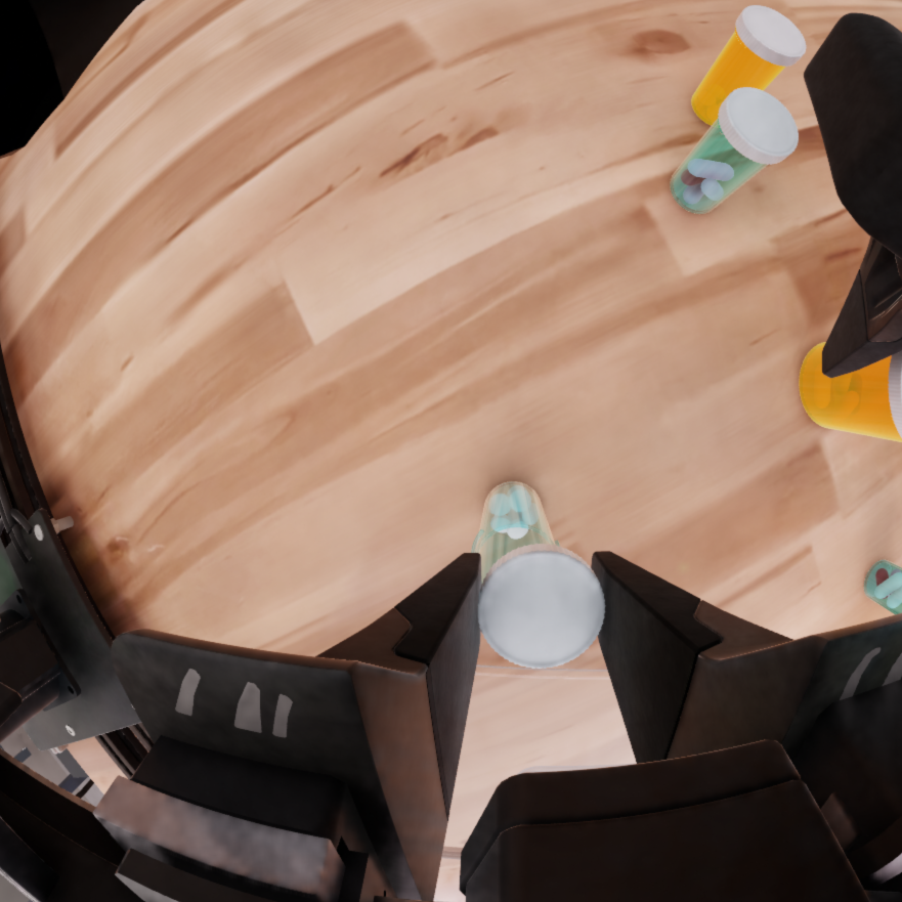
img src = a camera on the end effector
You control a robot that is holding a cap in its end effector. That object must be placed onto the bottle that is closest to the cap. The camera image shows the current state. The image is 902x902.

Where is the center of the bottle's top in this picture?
(516, 565)
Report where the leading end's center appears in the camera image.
(540, 602)
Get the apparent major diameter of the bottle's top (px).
86
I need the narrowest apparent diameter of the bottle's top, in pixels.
79
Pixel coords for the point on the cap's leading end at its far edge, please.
(545, 656)
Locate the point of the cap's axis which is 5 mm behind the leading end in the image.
(541, 610)
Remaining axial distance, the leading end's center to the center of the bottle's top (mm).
24.0 mm
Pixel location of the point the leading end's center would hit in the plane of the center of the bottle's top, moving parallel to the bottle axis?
(533, 562)
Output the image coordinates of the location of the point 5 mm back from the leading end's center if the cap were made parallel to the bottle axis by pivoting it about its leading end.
(541, 612)
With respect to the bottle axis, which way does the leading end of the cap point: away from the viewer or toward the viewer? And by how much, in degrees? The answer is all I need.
6 degrees away
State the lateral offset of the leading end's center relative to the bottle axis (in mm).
4.5
